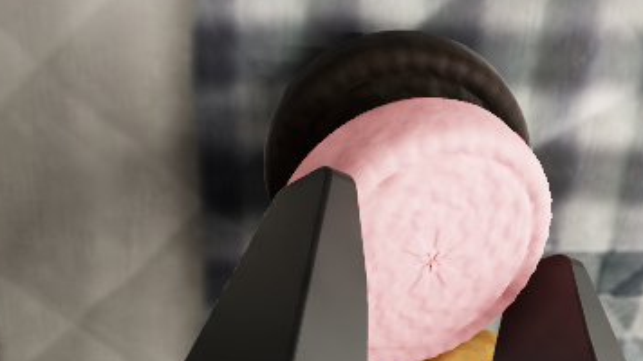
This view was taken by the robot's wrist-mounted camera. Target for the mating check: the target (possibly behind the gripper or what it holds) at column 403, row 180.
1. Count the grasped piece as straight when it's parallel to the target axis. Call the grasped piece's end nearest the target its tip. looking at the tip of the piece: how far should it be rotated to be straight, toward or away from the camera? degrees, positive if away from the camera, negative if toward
+10°

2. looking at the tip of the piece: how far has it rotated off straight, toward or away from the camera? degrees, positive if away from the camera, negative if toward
-10°

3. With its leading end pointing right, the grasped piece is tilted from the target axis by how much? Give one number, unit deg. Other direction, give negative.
-15

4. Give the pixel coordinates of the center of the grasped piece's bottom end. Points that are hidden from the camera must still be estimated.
(399,220)

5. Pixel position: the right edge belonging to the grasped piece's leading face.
(518,161)

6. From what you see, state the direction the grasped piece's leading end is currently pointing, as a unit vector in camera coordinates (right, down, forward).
[-0.42, -0.53, 0.73]

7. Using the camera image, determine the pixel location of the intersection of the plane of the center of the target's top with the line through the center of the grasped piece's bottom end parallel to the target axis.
(389,184)
